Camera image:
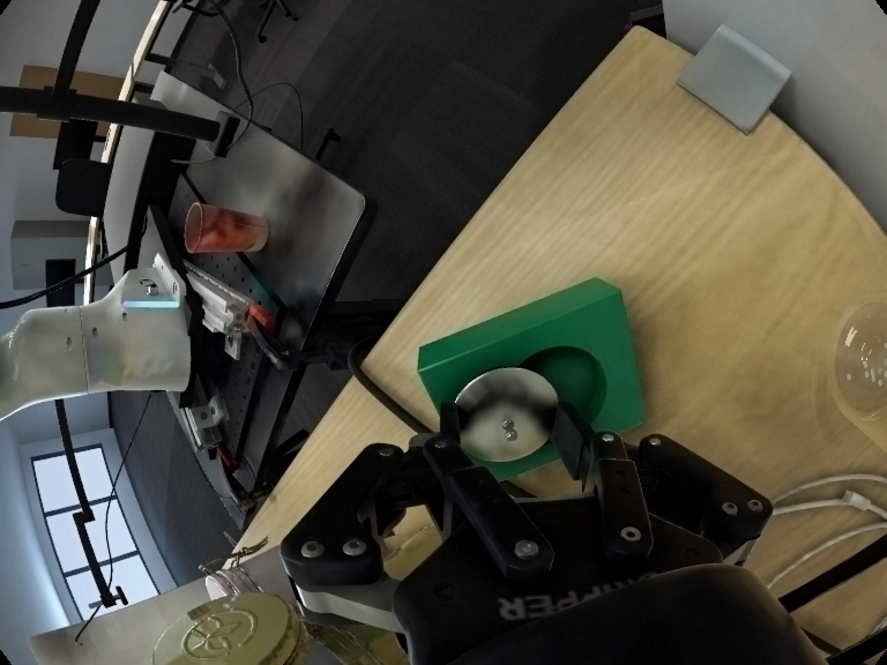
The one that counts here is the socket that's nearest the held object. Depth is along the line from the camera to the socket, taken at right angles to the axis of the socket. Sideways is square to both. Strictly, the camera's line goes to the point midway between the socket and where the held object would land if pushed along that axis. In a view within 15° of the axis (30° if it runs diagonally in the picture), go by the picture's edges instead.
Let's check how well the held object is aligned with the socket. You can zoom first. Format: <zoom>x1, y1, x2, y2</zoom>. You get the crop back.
<zoom>300, 280, 620, 600</zoom>
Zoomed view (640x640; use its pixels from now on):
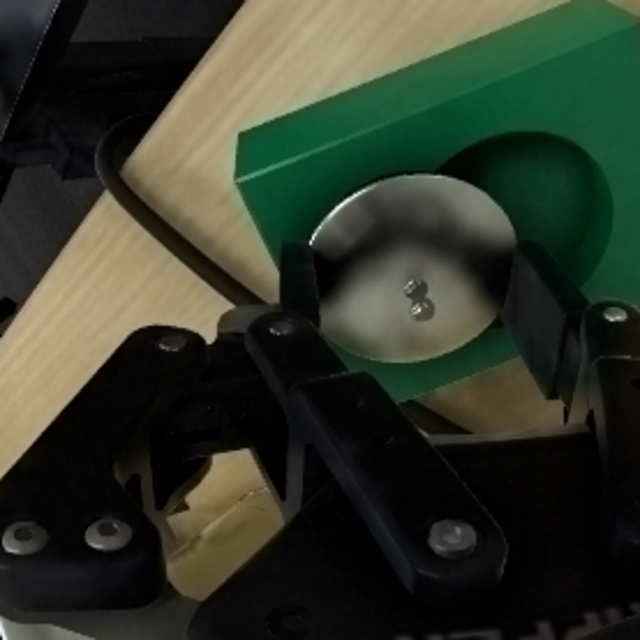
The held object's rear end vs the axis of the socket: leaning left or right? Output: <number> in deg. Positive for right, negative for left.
-1
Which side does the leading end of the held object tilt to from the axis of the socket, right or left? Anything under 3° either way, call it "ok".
ok
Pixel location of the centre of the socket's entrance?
(511, 236)
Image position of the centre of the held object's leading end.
(406, 258)
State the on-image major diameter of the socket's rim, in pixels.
223
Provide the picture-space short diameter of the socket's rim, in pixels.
183
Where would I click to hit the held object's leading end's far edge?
(441, 326)
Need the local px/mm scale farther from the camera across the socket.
3.4
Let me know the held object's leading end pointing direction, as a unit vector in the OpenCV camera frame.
[-0.02, -0.32, 0.95]
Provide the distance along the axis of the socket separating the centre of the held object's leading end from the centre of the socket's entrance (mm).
0.7
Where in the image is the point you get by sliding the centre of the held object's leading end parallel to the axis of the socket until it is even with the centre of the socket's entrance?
(406, 257)
